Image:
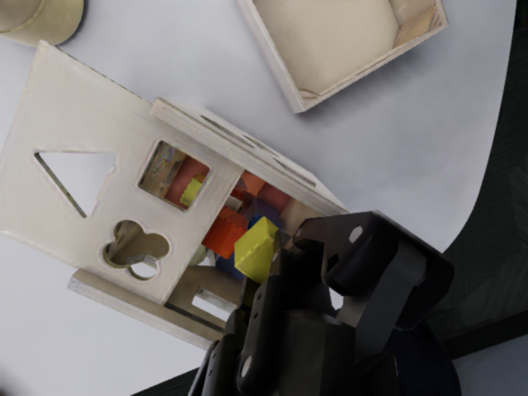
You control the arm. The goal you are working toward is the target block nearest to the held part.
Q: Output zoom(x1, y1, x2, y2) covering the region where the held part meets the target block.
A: zoom(180, 180, 330, 330)
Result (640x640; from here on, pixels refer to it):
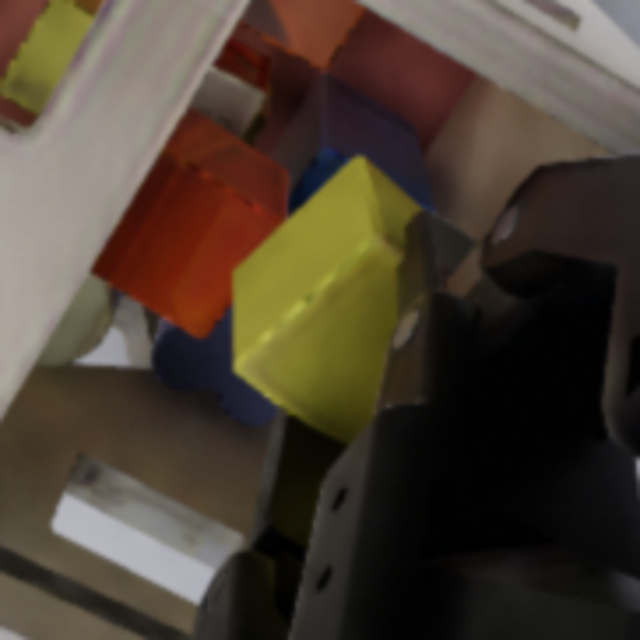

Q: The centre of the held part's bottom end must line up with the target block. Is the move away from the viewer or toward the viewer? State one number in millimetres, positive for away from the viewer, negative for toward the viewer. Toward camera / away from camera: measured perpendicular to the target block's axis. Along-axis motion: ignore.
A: 16.5

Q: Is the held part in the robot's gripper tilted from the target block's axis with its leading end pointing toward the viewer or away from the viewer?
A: Toward

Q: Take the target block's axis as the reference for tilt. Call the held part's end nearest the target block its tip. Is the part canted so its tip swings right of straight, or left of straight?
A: Left

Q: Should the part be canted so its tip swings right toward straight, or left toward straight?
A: Right

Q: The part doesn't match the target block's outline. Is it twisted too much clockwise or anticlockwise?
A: clockwise

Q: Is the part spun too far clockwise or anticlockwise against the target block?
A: clockwise
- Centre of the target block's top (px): [345, 235]
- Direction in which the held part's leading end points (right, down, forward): [-0.11, -0.34, 0.93]
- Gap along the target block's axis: 49.7 mm
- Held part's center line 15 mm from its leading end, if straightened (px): [359, 309]
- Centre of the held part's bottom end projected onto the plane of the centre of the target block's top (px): [350, 162]
